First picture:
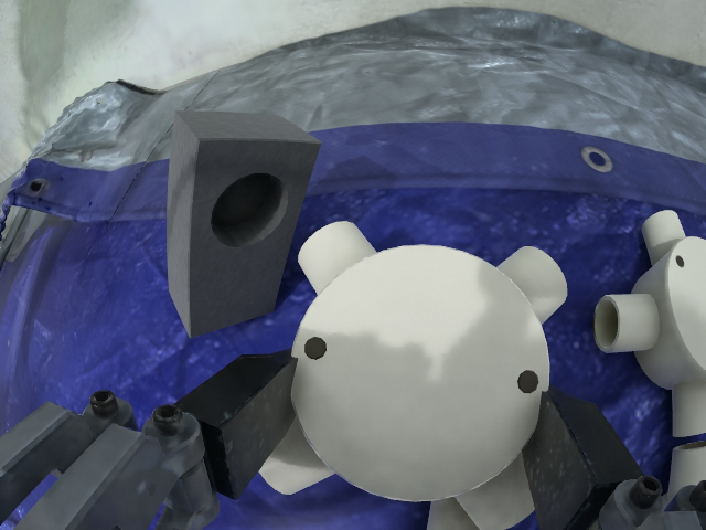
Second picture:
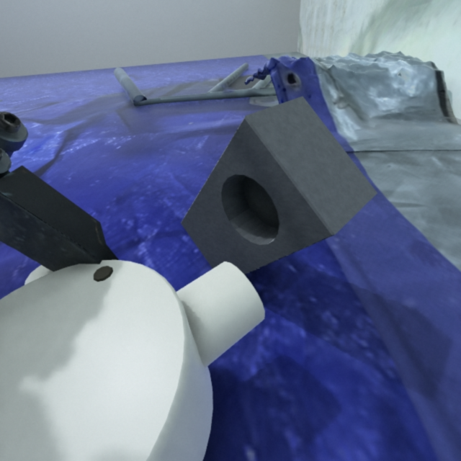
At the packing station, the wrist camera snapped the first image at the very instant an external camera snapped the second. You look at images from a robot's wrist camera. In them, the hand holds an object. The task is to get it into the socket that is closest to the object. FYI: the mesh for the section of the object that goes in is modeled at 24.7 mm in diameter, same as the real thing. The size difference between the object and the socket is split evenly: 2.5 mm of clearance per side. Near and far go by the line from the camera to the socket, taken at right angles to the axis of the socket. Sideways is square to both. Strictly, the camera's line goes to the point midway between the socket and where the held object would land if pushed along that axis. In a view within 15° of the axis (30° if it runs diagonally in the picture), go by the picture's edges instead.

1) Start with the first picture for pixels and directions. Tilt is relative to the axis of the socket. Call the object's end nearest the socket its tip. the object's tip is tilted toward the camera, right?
yes
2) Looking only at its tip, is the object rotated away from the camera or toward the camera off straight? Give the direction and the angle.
Toward the camera, 4°
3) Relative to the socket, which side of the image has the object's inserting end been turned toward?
Right
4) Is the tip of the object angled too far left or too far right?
Too far right
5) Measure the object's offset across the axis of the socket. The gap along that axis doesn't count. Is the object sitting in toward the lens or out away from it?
out
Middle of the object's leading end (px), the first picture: (327, 245)
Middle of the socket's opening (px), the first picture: (251, 212)
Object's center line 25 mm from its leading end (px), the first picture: (365, 299)
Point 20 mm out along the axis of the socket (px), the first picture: (279, 245)
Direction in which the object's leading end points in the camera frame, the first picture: [-0.53, -0.74, 0.42]
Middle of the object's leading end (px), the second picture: (242, 290)
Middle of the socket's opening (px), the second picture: (247, 211)
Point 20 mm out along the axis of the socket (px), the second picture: (208, 236)
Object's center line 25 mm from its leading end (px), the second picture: (182, 333)
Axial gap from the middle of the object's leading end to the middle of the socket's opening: 18.9 mm
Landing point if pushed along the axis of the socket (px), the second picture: (274, 262)
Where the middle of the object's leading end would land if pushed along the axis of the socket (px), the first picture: (299, 217)
